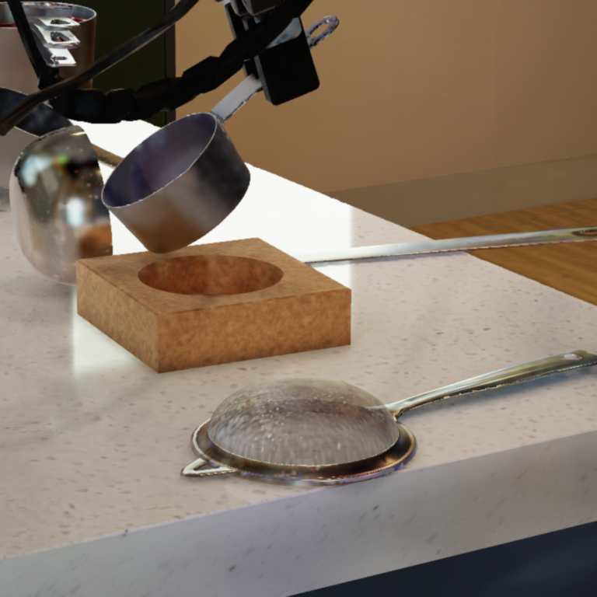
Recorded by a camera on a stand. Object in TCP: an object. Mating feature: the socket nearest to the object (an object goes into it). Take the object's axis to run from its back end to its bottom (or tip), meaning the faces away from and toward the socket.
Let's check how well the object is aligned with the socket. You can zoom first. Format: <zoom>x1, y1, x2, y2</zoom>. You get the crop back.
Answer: <zoom>10, 50, 340, 380</zoom>
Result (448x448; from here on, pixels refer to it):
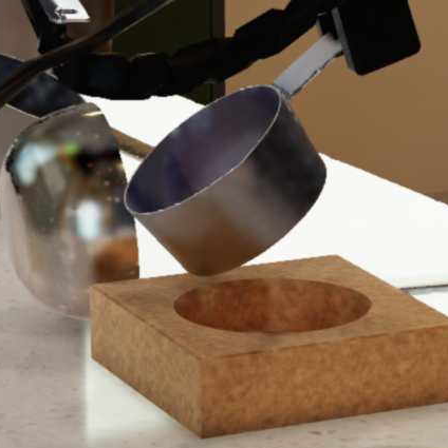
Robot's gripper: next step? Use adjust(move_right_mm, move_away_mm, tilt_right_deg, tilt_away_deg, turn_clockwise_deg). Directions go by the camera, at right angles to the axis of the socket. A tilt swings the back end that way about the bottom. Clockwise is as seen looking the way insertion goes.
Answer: adjust(4.6, -16.5, 35, 12, 0)
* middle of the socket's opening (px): (273, 304)
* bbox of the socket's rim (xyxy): [174, 278, 370, 333]
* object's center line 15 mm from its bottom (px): (226, 180)
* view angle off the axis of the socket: 74 deg
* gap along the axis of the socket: 21.5 mm
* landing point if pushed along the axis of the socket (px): (257, 289)
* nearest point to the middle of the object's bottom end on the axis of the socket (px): (272, 233)
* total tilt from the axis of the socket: 37 deg
